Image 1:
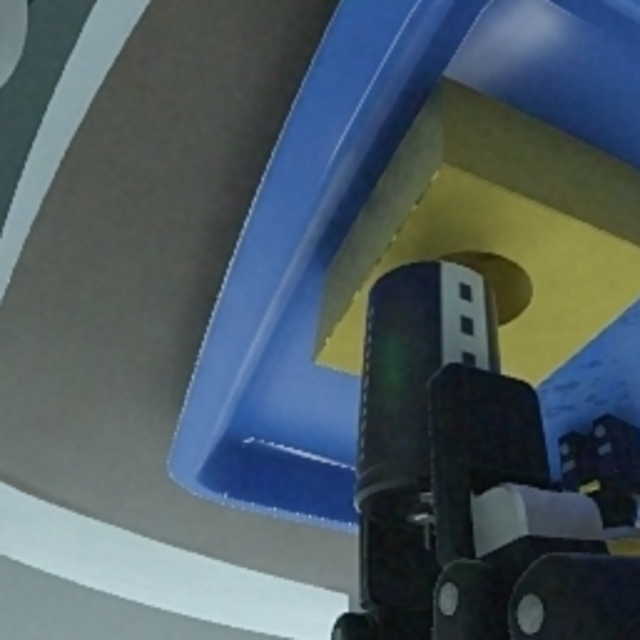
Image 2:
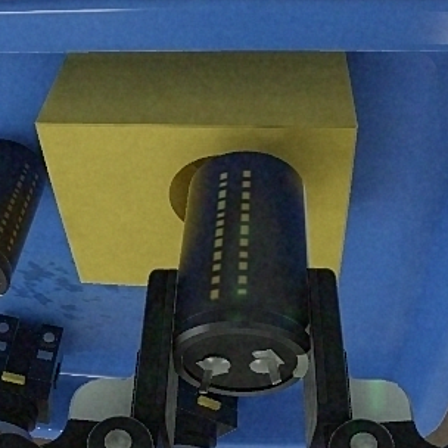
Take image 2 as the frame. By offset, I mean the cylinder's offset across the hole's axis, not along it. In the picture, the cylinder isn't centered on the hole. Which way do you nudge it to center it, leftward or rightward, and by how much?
Leftward, 5.5 mm
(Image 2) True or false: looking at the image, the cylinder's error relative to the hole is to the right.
True
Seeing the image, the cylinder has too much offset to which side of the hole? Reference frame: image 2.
The right
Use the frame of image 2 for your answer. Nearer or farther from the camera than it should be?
nearer
